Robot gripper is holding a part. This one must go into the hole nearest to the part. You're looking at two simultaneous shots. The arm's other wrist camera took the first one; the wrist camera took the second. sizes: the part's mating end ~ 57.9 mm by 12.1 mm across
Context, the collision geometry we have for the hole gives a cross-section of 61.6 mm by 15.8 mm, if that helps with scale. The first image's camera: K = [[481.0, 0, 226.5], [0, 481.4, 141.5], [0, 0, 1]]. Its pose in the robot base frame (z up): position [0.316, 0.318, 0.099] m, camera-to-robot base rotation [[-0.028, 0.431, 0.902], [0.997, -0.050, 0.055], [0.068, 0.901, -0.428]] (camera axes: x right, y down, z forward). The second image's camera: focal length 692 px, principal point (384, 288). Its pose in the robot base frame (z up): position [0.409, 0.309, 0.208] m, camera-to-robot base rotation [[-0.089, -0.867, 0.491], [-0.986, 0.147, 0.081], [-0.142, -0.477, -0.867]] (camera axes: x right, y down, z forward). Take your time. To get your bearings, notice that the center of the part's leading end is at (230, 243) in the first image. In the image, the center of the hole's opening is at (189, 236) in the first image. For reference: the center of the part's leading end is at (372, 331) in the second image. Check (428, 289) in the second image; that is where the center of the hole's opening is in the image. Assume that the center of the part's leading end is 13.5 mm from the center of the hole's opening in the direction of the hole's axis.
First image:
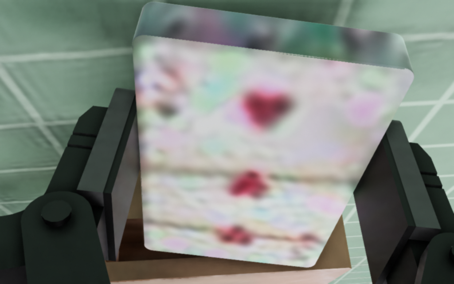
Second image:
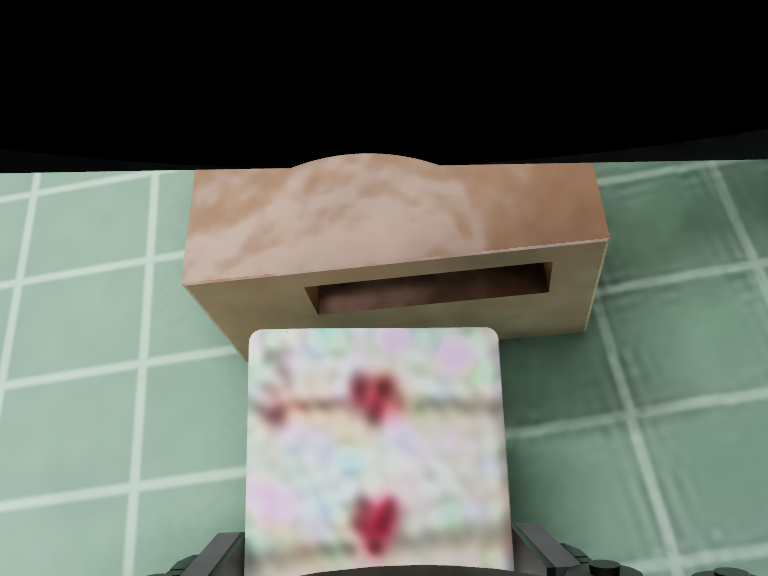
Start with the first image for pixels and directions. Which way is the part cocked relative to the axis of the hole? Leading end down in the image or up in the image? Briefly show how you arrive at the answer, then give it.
Leading end at (230, 243)
50 mm back along its center line: (252, 153)
If it were straight, that would be at (248, 196)
The difference has a component of 45.6 px up in the image
At about 3.56 px/mm, that's 45.6 / 3.56 = 12.8 mm
Its back end leans asin(12.8 / 50) = 15° that way, so its leading end points down in the image
Answer: down
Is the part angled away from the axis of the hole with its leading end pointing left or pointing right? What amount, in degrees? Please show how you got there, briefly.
Leading end at (230, 243)
50 mm back along its center line: (252, 153)
If it were straight, that would be at (248, 196)
The difference has a component of 5.4 px right
At about 3.8 px/mm, that's 5.4 / 3.8 = 1.4 mm
Its back end leans asin(1.4 / 50) = 2° that way, so its leading end points left
Answer: left, 2 degrees
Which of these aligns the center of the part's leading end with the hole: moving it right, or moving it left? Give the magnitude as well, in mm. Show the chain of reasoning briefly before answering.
Leading end at (230, 243), hole at (189, 236)
Gap along the axis ≈ 13.5 mm
Pushed straight in, it lands at (227, 252)
Its miss has a component of 38.0 px right
Scale that way ≈ 2.67 px/mm
Offset = 38.0 / 2.67 = 14.2 mm
Answer: left, 14.2 mm
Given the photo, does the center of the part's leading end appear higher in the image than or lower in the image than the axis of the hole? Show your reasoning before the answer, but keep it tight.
Leading end at (230, 243), hole at (189, 236)
Gap along the axis ≈ 13.5 mm
Pushed straight in, it lands at (227, 252)
Its miss has a component of 15.4 px down in the image
Scale that way ≈ 2.66 px/mm
Offset = 15.4 / 2.66 = 5.8 mm
Answer: lower
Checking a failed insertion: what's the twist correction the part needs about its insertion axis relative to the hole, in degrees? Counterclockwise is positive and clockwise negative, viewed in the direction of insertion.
9°
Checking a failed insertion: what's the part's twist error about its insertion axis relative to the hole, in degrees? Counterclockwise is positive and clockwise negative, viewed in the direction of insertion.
-9°
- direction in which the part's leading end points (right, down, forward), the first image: [-0.11, 0.65, 0.75]
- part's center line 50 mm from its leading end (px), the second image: (377, 552)
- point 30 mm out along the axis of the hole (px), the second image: (437, 401)
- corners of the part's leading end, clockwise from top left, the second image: (250, 329), (494, 324), (485, 333), (258, 338)
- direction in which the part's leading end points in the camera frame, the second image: [-0.03, -0.97, 0.24]
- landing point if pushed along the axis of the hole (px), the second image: (371, 282)
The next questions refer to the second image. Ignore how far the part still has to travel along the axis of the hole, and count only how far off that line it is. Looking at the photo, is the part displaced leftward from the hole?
Yes
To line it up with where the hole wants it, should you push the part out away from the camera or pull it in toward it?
Push out
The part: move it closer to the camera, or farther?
Farther
